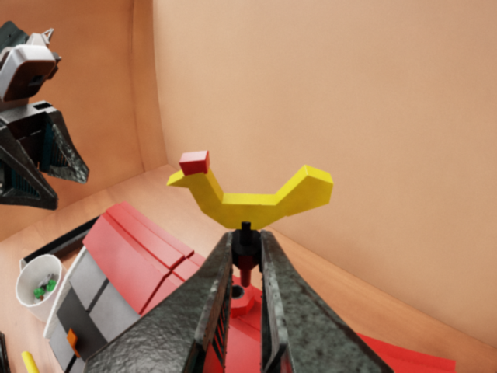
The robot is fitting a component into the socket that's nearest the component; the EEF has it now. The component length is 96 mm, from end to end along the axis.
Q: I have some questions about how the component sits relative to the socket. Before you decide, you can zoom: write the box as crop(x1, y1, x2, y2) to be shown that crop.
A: crop(190, 220, 290, 320)
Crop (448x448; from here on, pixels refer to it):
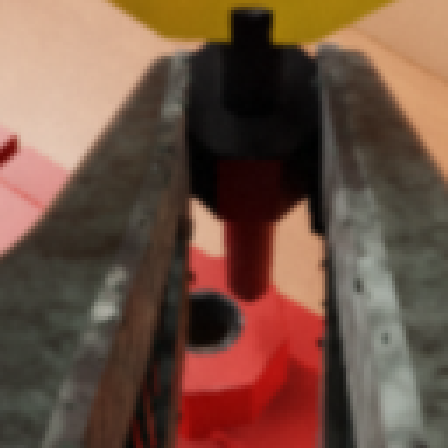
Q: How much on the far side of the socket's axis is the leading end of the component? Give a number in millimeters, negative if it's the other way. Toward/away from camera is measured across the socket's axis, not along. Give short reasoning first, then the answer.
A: Lower end at (248, 295), socket at (204, 321)
Gap along the axis ≈ 3.7 mm
Pushed straight in, it lands at (248, 308)
Its miss has a component of 12.1 px away from the camera
Scale that way ≈ 5.97 px/mm
Offset = 12.1 / 5.97 = 2.0 mm
=> 2.0
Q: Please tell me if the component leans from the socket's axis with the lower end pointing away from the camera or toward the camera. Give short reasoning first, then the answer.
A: If it were straight, the component would be seen about 31° from end-on
It's seen about 20° from end-on
Its tail end leans 31 - 20 = 11° toward the camera, so its lower end points away from the camera
=> away
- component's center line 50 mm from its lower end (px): (251, 113)
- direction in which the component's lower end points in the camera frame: [-0.02, 0.72, 0.69]
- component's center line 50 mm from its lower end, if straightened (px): (251, 38)
